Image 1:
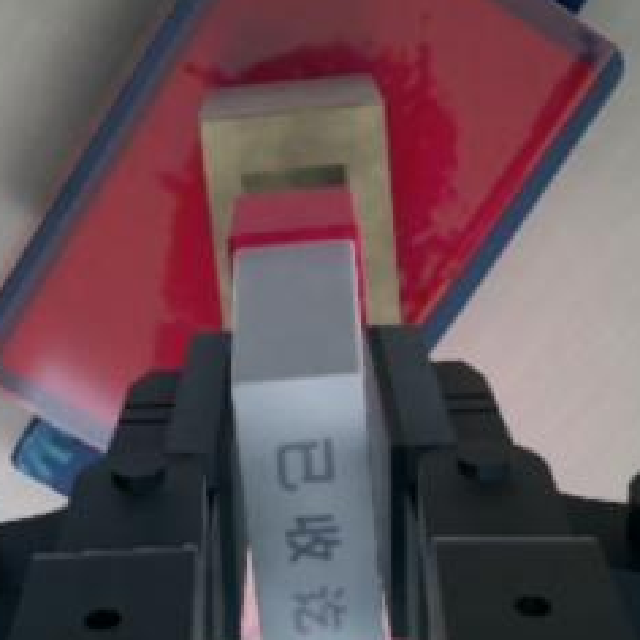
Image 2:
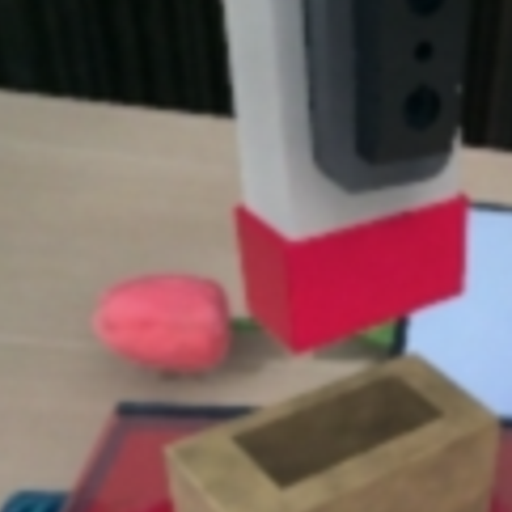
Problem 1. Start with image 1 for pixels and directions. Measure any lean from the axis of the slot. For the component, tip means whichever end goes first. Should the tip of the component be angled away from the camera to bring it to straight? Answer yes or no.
yes
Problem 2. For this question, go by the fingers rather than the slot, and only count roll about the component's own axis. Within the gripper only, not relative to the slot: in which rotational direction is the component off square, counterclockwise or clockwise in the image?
Counterclockwise
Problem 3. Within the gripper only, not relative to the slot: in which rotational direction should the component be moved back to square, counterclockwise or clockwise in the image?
Clockwise
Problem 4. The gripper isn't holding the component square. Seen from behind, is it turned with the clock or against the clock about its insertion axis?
It's turned against the clock.
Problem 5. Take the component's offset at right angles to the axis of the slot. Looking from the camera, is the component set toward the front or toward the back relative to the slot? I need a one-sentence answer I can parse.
It is set toward the front.
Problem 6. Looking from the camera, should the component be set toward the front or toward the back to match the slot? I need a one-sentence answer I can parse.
It should be set toward the back.
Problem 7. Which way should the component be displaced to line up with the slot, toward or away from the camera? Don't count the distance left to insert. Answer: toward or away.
away
